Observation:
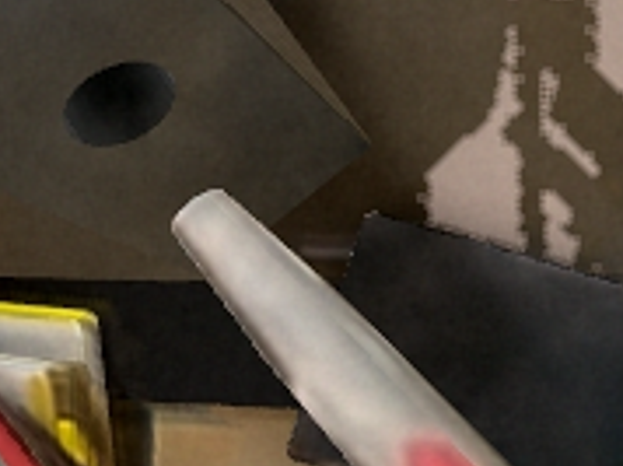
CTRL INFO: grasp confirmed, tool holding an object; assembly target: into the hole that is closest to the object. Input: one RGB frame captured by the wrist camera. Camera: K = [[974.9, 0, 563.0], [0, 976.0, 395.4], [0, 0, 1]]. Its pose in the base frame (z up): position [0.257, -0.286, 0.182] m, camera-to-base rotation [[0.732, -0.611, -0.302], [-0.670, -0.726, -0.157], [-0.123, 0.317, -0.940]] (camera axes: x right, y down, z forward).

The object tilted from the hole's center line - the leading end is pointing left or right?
Left

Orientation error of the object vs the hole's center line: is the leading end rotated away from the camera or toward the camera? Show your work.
If it were straight, the object would be seen about 59° from end-on
It's seen about 69° from end-on
Its tail end leans 69 - 59 = 10° away from the camera, so its leading end points toward the camera
So: Toward

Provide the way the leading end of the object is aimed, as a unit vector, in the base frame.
[-0.04, 0.99, -0.15]

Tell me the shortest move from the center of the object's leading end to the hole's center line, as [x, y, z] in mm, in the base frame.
[-0.4, 0.0, 0.1]

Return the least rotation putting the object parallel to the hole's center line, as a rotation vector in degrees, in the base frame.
[-12, -1, -2]

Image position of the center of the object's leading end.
x=198, y=211

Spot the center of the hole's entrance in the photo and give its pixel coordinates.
x=121, y=105

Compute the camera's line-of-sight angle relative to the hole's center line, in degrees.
53

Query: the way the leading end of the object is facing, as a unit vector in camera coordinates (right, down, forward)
[-0.67, -0.74, 0.00]

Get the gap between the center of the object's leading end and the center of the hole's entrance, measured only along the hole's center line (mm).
13.8

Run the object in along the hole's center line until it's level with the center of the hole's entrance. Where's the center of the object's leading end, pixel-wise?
x=124, y=102

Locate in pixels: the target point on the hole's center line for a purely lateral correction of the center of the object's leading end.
x=194, y=214
